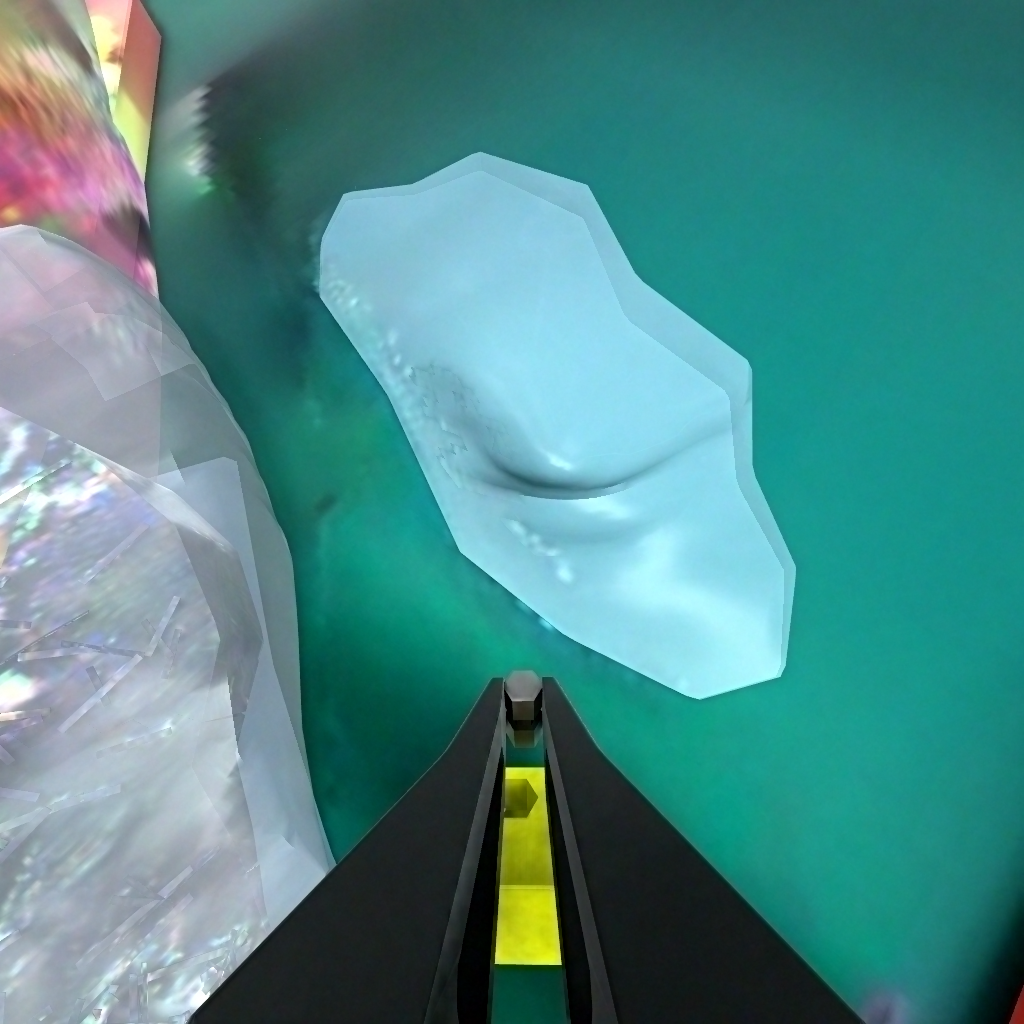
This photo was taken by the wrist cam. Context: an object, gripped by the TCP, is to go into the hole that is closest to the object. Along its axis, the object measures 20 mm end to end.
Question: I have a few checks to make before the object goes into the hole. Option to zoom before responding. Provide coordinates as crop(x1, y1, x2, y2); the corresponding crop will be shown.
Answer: crop(330, 570, 630, 870)
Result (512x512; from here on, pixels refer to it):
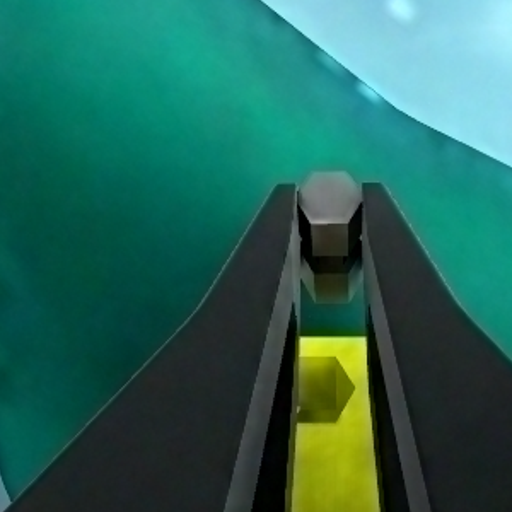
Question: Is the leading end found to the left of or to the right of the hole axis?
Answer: right
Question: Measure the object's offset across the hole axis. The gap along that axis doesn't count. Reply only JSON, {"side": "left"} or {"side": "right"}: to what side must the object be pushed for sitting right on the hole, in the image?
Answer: {"side": "left"}
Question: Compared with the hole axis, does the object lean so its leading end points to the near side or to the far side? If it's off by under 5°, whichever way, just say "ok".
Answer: far side
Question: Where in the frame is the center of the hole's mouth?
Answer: [315, 387]
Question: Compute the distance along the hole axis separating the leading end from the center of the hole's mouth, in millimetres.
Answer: 22.4 mm
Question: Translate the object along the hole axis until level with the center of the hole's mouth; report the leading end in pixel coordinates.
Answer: [334, 390]
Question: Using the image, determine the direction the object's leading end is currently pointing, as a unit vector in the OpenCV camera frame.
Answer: [0.04, 0.86, 0.51]
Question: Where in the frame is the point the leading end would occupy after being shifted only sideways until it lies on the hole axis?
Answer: [311, 275]
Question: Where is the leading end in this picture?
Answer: [332, 277]
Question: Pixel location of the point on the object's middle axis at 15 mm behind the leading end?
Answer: [329, 216]
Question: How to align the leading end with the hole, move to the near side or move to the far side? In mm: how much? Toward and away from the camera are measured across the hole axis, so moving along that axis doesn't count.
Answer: far side, 0.5 mm
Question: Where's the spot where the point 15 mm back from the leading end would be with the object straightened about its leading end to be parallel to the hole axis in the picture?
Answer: [330, 195]
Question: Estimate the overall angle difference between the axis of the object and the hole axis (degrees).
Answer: 14.8°
